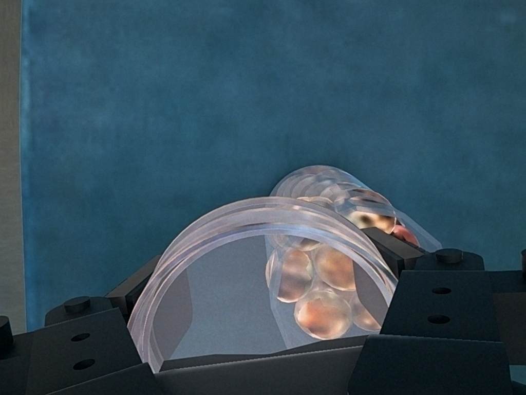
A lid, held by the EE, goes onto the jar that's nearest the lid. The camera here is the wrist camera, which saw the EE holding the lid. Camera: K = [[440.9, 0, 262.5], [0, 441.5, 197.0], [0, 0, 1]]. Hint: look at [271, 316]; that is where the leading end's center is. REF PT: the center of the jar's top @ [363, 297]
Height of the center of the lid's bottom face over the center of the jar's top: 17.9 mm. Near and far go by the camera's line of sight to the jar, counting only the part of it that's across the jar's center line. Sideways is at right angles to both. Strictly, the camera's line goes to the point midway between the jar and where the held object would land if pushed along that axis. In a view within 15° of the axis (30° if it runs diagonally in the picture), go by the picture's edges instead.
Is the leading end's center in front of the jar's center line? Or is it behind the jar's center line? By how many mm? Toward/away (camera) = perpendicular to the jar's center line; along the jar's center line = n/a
in front, 12 mm
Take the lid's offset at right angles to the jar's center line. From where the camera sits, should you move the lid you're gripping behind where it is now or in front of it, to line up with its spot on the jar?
Behind
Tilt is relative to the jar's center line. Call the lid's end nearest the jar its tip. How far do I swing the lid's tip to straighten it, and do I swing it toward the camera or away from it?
6°, away from the camera
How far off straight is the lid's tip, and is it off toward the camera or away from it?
6°, toward the camera
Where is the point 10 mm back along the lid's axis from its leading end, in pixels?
[273, 341]
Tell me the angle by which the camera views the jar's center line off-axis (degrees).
24°
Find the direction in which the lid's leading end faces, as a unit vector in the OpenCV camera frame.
[-0.03, -0.24, 0.97]
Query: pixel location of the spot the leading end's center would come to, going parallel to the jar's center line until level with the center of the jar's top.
[268, 289]
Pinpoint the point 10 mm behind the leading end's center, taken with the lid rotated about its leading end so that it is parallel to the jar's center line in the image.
[273, 336]
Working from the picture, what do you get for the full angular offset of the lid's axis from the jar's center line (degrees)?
6°
